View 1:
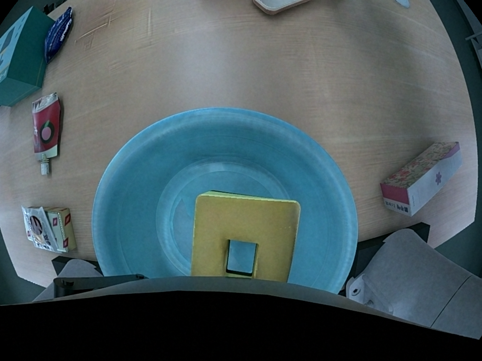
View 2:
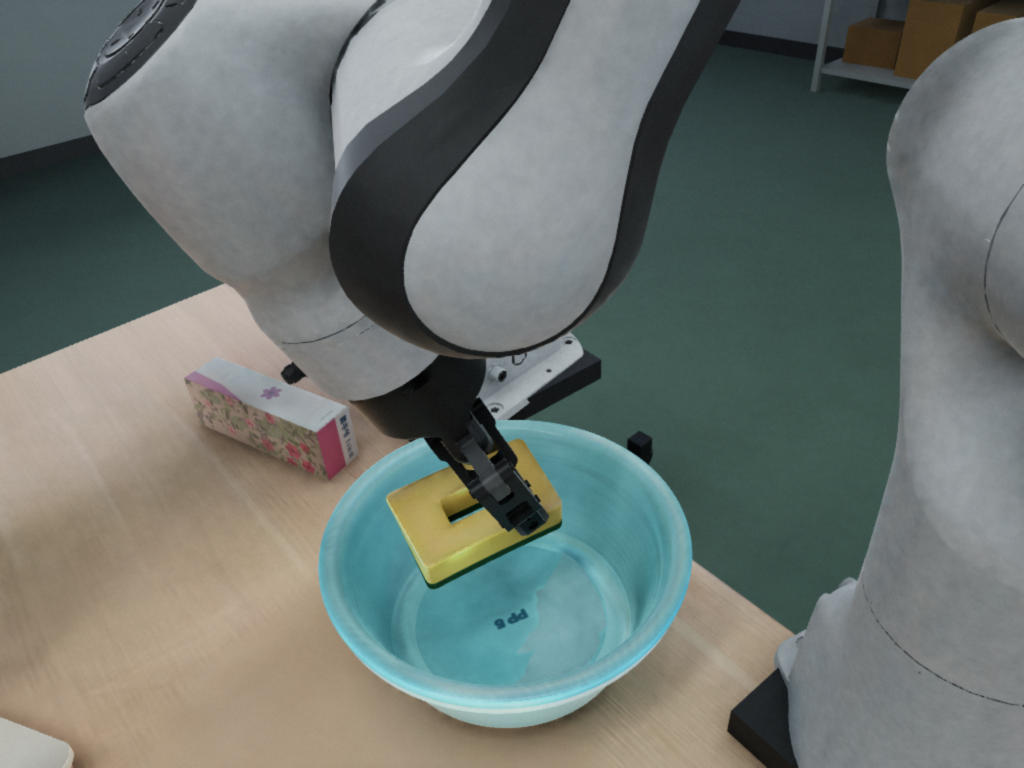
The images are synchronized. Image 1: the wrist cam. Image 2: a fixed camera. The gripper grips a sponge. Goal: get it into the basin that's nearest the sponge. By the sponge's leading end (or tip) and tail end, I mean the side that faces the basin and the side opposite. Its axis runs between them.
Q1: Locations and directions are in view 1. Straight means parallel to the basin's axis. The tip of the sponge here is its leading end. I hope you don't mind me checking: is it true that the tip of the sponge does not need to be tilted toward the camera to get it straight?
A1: No

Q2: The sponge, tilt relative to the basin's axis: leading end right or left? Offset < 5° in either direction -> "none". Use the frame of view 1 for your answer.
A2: Right

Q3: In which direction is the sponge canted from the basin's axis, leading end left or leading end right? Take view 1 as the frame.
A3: Right

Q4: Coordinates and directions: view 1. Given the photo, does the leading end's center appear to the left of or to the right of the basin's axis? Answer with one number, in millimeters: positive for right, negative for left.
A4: 18.0

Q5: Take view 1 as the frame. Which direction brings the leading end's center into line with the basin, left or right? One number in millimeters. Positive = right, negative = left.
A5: -18.0

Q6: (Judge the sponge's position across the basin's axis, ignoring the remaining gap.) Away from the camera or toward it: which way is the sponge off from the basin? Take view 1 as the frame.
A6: toward

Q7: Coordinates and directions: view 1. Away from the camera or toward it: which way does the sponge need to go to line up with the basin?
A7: away
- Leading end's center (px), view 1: [241, 256]
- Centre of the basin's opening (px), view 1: [219, 259]
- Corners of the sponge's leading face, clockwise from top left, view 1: [207, 189], [292, 200], [272, 309], [198, 298]
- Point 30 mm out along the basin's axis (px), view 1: [216, 278]
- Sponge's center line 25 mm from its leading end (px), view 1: [238, 269]
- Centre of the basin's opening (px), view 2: [504, 544]
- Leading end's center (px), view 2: [478, 522]
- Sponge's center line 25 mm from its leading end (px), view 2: [474, 500]
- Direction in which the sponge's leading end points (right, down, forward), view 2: [0.10, 0.70, 0.70]
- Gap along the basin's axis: 10.1 mm
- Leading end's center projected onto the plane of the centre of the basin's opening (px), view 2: [480, 533]
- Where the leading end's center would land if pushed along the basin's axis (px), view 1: [241, 250]

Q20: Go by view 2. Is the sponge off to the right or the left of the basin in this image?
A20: The left

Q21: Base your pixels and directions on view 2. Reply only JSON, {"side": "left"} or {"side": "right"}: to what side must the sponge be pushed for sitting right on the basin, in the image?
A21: {"side": "right"}
